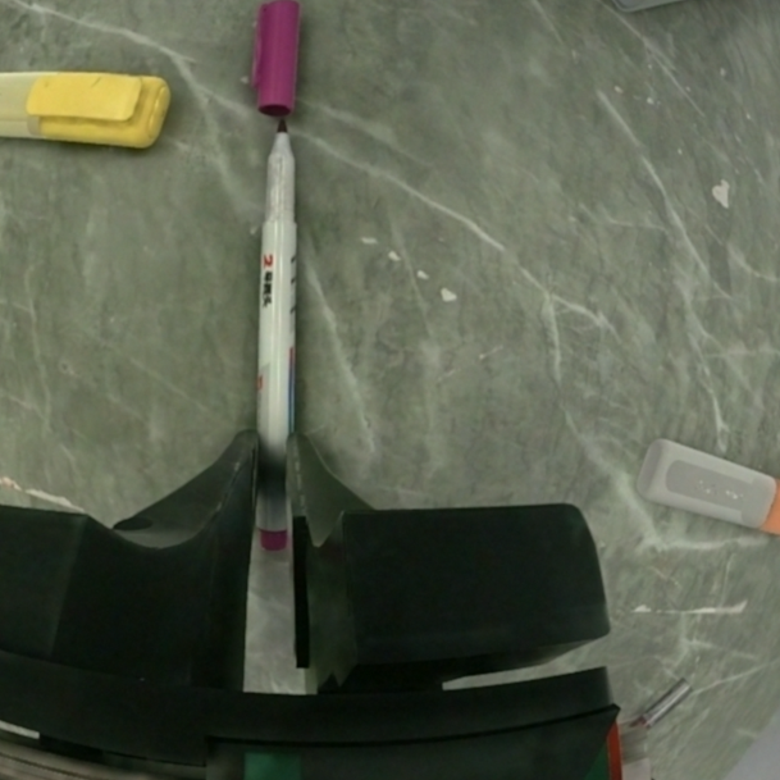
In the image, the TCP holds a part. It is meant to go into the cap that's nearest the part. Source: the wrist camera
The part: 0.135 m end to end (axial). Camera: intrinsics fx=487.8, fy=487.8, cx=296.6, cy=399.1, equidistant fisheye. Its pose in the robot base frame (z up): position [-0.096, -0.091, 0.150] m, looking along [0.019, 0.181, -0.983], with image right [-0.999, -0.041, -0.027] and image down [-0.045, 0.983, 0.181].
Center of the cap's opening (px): (275, 110)
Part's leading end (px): (282, 119)
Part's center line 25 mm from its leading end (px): (280, 192)
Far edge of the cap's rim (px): (275, 116)
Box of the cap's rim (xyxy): [260, 104, 290, 116]
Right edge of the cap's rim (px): (290, 111)
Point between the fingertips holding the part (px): (274, 425)
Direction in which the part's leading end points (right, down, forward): [0.02, -0.99, -0.12]
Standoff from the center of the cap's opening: 1 mm
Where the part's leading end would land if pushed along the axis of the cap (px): (282, 116)

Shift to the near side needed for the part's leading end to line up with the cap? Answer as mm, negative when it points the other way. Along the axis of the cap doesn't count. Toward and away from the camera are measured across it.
+4

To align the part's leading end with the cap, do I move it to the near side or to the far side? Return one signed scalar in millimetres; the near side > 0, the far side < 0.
+4

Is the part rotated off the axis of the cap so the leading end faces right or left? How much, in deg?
1° left

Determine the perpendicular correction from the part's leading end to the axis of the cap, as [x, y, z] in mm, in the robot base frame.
[2.0, 0.0, 4.6]

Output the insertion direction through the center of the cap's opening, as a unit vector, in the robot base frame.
[0.00, -1.00, 0.00]

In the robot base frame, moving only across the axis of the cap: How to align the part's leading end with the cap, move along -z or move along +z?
+z

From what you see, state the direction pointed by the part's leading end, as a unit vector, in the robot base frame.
[0.02, -1.00, -0.06]

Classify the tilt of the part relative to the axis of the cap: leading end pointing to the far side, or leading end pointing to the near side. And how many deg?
4° to the far side
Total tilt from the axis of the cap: 4°
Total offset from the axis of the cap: 5 mm
